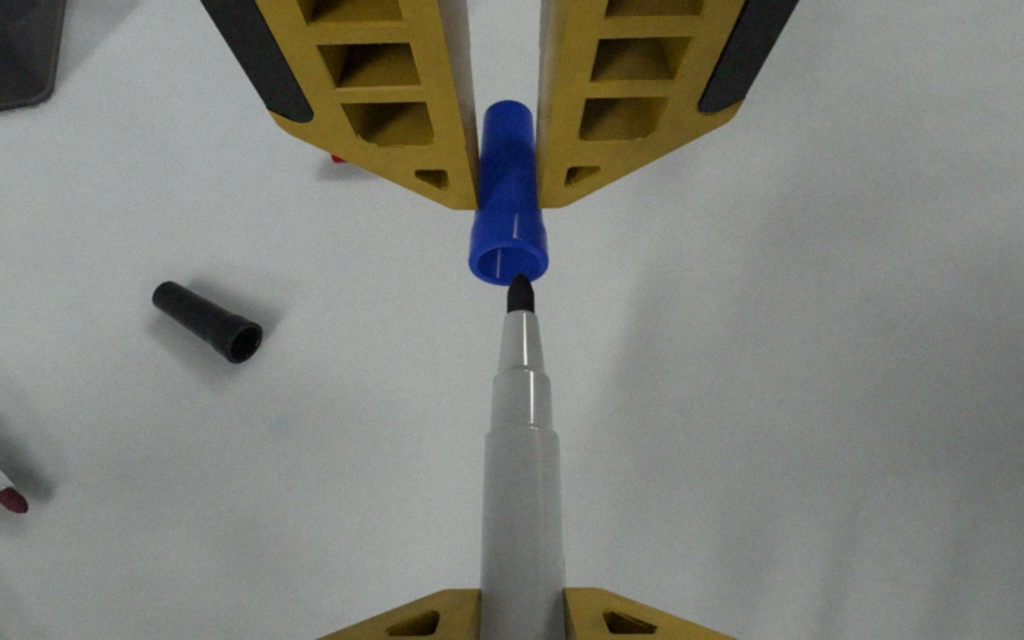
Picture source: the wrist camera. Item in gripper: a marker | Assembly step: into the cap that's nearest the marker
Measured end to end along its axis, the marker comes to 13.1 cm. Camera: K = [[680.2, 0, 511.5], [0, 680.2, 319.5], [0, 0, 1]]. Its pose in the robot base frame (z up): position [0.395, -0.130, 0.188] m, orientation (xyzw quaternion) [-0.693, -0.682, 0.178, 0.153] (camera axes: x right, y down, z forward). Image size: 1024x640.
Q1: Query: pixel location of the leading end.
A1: (520, 274)

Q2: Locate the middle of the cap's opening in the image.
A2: (508, 265)

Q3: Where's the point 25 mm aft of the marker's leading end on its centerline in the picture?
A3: (521, 412)

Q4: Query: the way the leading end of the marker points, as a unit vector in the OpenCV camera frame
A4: [0.00, -0.87, 0.49]

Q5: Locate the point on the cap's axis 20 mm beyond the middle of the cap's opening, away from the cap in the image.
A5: (508, 371)

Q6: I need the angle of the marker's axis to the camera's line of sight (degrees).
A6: 57

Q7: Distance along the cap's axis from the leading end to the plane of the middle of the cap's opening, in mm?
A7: 2 mm

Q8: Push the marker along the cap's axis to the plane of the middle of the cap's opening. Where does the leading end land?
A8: (520, 264)

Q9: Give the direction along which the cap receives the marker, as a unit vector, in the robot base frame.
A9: [-1.00, 0.00, -0.04]

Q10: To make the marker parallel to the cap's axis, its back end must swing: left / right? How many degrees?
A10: 0 degrees

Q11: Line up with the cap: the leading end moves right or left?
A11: Left

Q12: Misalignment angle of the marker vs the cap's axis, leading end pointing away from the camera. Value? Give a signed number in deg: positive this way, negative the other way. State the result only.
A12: 0

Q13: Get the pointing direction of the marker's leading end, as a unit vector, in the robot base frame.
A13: [-1.00, 0.01, -0.04]

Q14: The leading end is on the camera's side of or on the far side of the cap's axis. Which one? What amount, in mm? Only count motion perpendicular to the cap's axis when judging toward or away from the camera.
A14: 0 mm

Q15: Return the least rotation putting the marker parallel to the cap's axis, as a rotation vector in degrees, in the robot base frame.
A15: [0, 0, 0]
